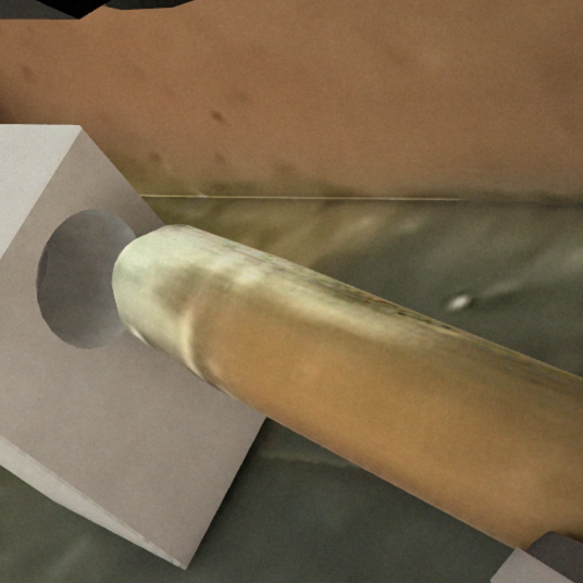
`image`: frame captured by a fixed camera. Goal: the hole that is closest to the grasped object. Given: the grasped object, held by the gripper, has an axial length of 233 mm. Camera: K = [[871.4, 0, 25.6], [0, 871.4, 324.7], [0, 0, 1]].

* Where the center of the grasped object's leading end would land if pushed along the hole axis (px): (89, 263)
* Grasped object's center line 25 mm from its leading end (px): (268, 332)
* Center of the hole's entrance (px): (93, 280)
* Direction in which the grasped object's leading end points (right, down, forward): [-0.55, -0.35, 0.76]
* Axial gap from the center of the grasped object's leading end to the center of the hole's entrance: 11.6 mm
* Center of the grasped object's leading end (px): (141, 273)
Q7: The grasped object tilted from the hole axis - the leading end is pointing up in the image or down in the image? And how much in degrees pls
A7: 10 degrees up
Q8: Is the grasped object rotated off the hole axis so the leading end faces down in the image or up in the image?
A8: Up
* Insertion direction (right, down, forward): [-0.62, -0.18, 0.77]
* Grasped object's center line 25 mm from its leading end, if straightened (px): (280, 300)
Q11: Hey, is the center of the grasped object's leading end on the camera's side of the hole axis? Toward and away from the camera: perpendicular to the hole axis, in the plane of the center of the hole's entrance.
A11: Yes
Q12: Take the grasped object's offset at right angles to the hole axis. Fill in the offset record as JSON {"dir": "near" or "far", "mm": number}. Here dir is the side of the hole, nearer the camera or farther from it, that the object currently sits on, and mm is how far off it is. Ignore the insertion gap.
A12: {"dir": "near", "mm": 1.6}
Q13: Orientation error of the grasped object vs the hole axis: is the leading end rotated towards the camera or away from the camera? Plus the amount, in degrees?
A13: 1 degree away
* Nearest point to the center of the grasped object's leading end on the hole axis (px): (145, 291)
